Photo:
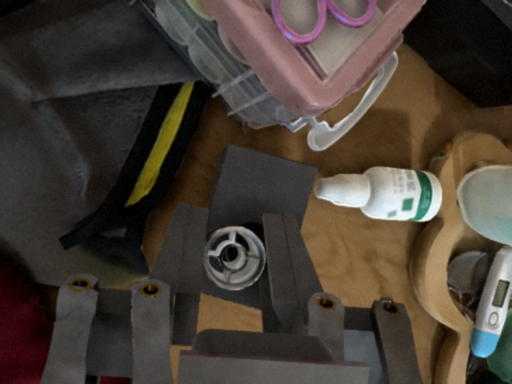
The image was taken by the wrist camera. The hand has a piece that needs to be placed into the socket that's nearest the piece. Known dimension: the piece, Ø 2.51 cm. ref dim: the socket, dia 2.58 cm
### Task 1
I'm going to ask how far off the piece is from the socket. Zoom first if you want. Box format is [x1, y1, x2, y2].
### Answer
[120, 150, 300, 330]
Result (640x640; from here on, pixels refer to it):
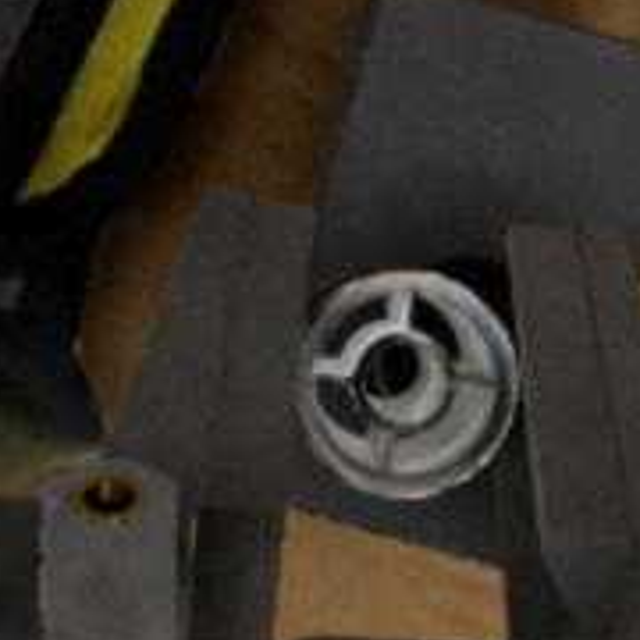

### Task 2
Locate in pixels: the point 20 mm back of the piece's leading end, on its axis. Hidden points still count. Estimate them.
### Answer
[396, 375]

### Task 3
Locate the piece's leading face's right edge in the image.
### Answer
[484, 363]

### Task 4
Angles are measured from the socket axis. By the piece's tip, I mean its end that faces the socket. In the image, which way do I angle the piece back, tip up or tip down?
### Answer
Tip up

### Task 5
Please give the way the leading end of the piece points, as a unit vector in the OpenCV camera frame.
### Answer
[-0.12, 0.06, 0.99]

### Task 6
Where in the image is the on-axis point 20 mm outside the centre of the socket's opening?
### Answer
[457, 371]

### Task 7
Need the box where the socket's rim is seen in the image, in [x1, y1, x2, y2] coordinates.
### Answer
[370, 256, 566, 453]

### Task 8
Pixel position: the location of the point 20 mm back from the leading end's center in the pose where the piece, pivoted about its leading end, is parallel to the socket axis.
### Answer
[366, 382]

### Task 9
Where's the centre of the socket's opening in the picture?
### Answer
[468, 355]

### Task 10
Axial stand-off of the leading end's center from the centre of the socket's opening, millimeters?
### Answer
Unclear when looking along the axis: roughly 1 to 26 mm. A look from the side would settle it.

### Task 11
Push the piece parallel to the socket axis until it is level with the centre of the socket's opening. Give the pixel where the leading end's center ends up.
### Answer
[393, 356]

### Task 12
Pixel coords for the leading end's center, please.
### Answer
[385, 364]

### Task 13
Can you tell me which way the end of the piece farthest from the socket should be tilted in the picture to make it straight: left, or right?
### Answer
Left
